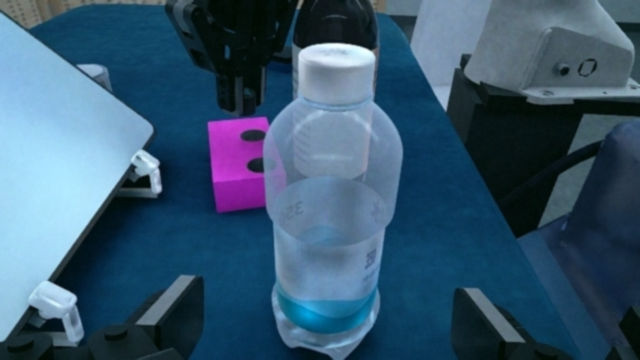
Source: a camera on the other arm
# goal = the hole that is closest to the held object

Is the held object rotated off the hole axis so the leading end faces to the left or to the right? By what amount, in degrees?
3 degrees left
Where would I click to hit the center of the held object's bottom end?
[243, 110]
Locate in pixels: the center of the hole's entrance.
[253, 135]
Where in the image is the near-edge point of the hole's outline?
[253, 141]
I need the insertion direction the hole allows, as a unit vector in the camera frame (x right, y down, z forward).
[-0.02, 0.83, 0.56]
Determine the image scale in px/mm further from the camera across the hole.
0.5
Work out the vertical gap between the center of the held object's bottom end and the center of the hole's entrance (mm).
24.0
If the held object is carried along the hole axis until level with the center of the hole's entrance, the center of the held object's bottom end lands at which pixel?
[245, 134]
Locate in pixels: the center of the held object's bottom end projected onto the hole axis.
[251, 111]
